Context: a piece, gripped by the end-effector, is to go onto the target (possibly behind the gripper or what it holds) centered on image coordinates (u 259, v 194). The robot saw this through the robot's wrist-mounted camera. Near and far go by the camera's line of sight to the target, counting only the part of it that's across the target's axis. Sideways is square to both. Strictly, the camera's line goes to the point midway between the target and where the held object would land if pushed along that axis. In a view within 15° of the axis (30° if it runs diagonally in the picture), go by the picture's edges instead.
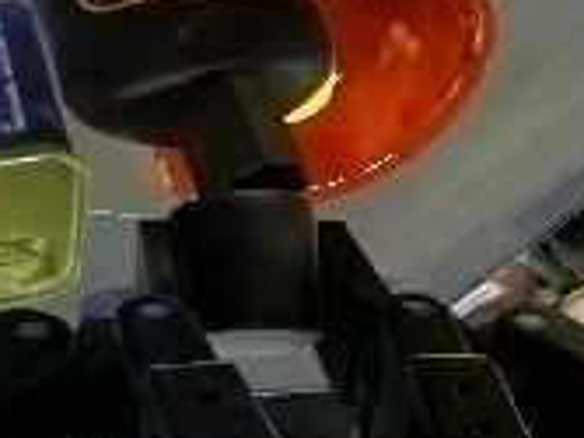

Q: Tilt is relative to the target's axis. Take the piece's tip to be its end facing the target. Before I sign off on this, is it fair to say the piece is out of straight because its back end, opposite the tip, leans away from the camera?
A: Yes
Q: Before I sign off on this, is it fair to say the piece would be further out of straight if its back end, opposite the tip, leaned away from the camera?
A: Yes
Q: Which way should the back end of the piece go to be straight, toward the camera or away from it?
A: Toward the camera, by 6°.
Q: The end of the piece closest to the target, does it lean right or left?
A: It leans right.
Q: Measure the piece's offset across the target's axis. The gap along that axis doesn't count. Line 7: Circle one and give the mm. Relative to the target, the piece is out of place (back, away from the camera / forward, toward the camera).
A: Forward, toward the camera, 6.2 mm
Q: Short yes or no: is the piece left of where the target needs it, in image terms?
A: Yes
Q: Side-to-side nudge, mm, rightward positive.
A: 5.1 mm
